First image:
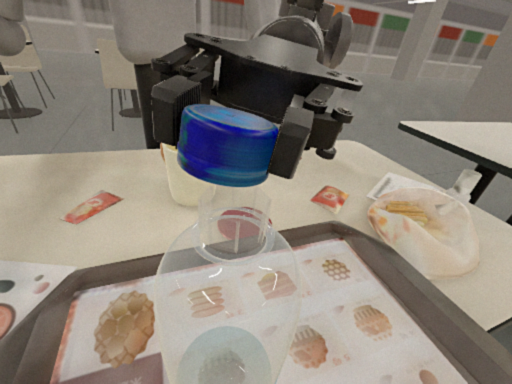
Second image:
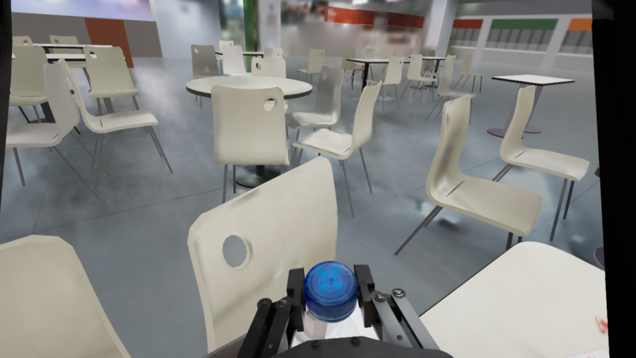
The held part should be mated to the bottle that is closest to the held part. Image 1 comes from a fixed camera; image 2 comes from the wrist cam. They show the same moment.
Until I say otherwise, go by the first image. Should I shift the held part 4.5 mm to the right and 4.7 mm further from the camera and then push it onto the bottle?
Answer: No. That move goes the wrong way. Tilt the held part's rear end 8.0° to the left and 4.2° nearer to the camera, pivoting on its leading end. Move the held part 4.5 mm to the right and 4.7 mm nearer to the camera. Then push it straight on.
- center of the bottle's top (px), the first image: (235, 199)
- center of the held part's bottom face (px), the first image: (224, 165)
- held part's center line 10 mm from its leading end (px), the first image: (229, 138)
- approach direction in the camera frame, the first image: [-0.10, 0.84, 0.53]
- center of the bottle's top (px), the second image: (320, 305)
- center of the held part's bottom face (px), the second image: (331, 298)
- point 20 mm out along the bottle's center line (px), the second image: (322, 283)
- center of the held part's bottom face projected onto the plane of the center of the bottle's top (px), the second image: (329, 309)
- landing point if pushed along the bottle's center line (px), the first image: (223, 191)
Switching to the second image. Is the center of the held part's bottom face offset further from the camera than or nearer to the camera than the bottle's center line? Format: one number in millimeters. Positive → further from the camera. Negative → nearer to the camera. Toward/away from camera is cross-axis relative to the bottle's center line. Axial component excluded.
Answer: -2.5
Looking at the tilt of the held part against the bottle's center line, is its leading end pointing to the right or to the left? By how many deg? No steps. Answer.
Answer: right, 5.6°
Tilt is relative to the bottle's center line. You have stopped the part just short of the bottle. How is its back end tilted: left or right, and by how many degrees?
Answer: Left, 5.6°
